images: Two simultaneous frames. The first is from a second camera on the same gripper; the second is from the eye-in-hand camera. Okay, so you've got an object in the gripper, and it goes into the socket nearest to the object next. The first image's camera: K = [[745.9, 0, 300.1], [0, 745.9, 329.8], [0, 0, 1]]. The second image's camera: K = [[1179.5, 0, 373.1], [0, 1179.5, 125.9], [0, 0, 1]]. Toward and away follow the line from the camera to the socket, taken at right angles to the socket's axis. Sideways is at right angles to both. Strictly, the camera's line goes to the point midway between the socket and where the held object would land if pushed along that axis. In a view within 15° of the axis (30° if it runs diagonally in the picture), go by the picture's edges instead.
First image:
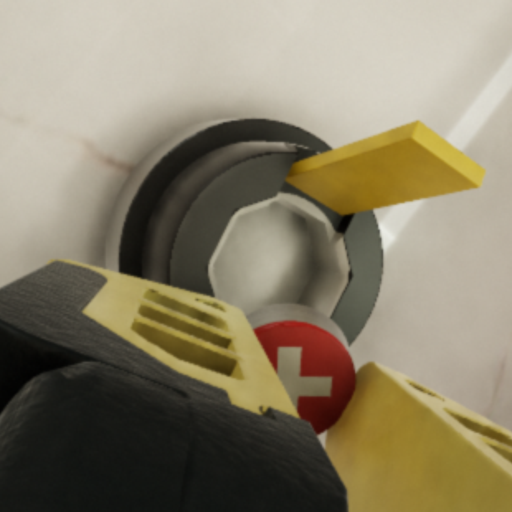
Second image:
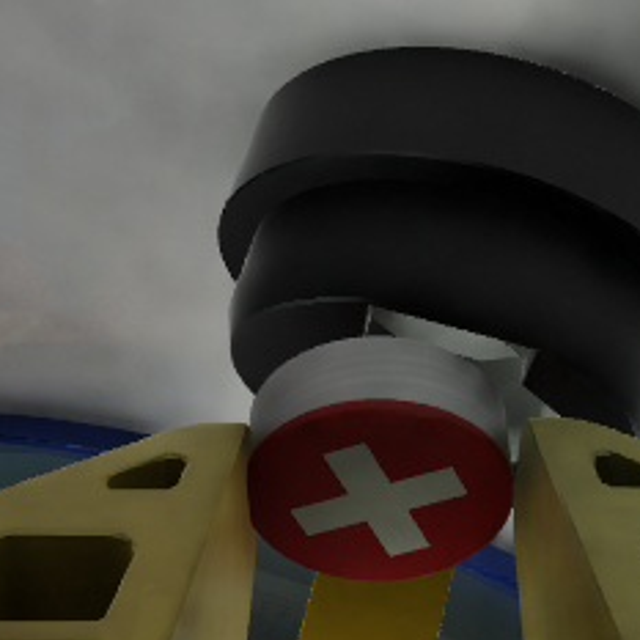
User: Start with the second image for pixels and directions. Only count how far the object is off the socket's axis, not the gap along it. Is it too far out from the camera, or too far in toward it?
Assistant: Too far in toward the camera, 11.6 mm.

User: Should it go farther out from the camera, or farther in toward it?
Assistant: Farther out from the camera, 11.6 mm.

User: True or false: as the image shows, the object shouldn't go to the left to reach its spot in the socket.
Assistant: True

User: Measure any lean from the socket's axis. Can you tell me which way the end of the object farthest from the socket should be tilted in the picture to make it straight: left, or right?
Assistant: Left

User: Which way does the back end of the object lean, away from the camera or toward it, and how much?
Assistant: Toward the camera, 20 degrees.
